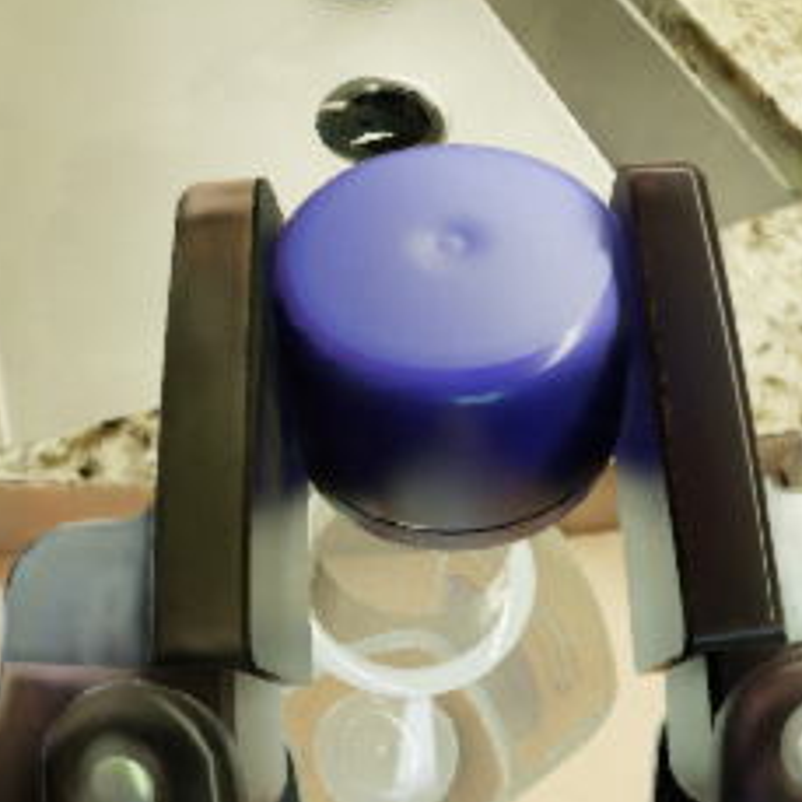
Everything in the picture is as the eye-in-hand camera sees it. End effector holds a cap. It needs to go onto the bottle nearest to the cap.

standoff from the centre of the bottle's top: 2.43 cm
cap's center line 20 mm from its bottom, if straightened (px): [476, 285]
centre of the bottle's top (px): [413, 519]
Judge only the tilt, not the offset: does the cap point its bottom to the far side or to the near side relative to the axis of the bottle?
near side
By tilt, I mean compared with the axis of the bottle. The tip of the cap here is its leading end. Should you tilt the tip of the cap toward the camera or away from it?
away
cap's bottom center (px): [455, 417]
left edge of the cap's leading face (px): [297, 404]
